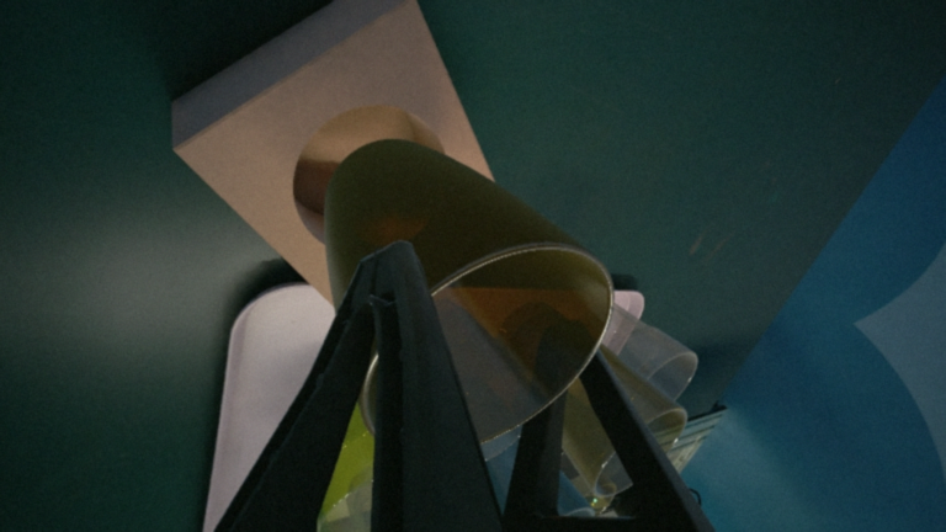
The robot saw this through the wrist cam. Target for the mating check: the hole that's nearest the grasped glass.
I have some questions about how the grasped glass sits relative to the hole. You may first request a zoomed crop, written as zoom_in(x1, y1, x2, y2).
zoom_in(150, 0, 630, 480)
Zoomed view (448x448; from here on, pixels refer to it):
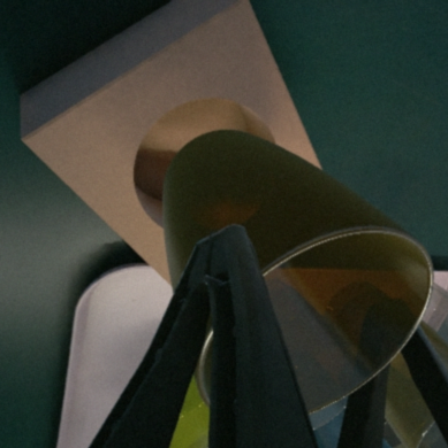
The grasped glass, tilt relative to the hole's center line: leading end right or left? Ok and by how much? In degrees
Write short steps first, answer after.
Leading end at (222, 183)
50 mm back along its center line: (263, 245)
If it were straight, that would be at (269, 238)
The difference has a component of 5.9 px left
At about 2.58 px/mm, that's 5.9 / 2.58 = 2.3 mm
Its rear end leans asin(2.3 / 50) = 3° that way, so its leading end points right
So: Right, 3 deg
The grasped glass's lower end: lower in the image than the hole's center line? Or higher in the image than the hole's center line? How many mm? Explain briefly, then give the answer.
Leading end at (222, 183), hole at (211, 174)
Gap along the axis ≈ 6.7 mm
Pushed straight in, it lands at (217, 178)
Its miss has a component of 4.9 px down in the image
Scale that way ≈ 1.99 px/mm
Offset = 4.9 / 1.99 = 2.5 mm
So: Lower, 2.5 mm
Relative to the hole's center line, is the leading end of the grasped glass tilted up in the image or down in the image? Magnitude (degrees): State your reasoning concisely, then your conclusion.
Leading end at (222, 183)
50 mm back along its center line: (263, 245)
If it were straight, that would be at (269, 238)
The difference has a component of 5.7 px down in the image
At about 2.23 px/mm, that's 5.7 / 2.23 = 2.6 mm
Its rear end leans asin(2.6 / 50) = 3° that way, so its leading end points up in the image
So: Up, 3 deg
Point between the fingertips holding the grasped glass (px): (319, 279)
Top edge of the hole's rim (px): (201, 98)
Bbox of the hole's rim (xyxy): [133, 97, 278, 238]
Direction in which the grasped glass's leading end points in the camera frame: [-0.44, -0.56, 0.70]
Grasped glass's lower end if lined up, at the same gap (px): (216, 179)
